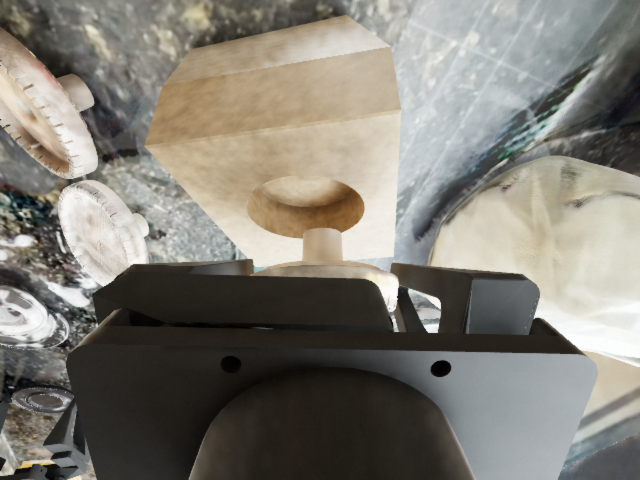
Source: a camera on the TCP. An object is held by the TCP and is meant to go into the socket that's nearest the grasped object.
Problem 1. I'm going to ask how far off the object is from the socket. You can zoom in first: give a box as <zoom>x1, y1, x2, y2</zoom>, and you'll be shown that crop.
<zoom>190, 100, 440, 350</zoom>
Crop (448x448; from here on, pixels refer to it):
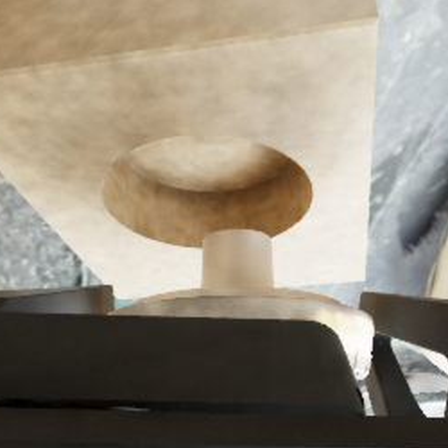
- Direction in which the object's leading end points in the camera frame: [0.00, -0.95, 0.31]
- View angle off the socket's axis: 58°

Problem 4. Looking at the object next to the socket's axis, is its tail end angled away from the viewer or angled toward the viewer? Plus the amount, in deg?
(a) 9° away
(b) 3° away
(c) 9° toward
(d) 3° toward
a

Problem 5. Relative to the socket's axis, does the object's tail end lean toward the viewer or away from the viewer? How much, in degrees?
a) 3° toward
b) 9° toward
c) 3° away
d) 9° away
d

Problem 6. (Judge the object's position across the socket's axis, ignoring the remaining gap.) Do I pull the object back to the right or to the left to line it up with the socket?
left

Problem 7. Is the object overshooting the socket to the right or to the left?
right
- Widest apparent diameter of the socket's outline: 213 px
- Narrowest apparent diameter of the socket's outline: 113 px
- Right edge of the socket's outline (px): (312, 201)
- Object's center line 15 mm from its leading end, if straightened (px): (237, 289)
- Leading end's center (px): (237, 239)
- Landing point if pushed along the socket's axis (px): (236, 198)
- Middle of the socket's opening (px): (207, 200)
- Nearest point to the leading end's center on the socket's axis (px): (206, 241)
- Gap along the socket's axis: 13 mm
